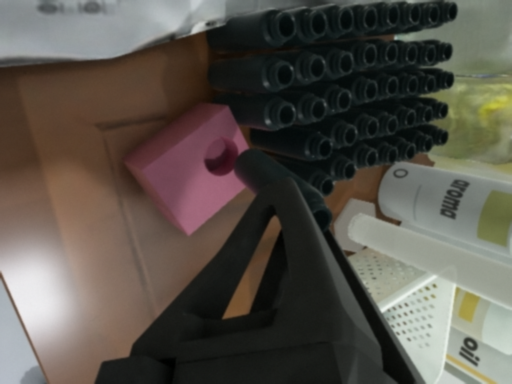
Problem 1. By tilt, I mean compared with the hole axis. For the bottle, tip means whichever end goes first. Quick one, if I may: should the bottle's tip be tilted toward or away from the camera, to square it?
Toward
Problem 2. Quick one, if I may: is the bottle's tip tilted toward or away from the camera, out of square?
Away
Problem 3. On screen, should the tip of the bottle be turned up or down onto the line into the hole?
down
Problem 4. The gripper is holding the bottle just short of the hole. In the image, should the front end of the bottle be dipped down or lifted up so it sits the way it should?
down
